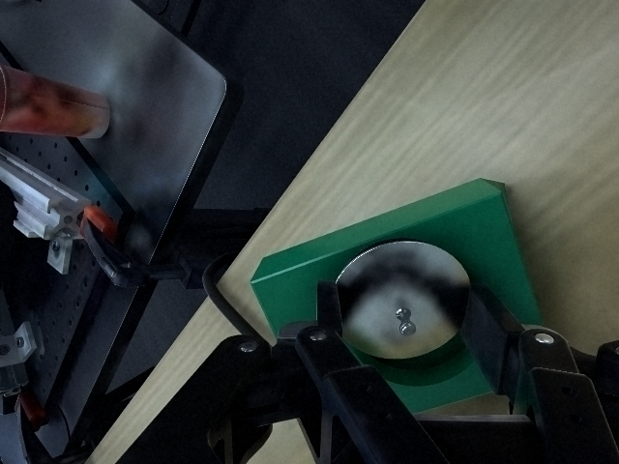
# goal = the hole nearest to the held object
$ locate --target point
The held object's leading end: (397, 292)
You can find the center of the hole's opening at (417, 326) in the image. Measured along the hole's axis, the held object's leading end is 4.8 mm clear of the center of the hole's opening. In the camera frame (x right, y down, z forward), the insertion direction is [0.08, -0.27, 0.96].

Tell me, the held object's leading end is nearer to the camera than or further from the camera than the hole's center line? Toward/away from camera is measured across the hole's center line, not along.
Nearer
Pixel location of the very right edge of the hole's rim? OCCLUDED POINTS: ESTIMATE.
(487, 310)
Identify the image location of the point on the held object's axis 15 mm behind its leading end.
(404, 316)
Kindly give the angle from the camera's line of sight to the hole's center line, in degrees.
28
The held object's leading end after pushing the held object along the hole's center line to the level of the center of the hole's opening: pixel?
(395, 287)
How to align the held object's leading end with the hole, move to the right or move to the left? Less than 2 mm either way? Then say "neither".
Right
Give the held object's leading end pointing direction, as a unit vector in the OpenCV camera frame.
[0.01, -0.44, 0.90]
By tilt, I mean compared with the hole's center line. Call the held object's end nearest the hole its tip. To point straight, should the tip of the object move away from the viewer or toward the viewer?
away
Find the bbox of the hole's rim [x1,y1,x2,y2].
[347, 260, 488, 386]
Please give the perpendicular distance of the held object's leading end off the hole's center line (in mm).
18
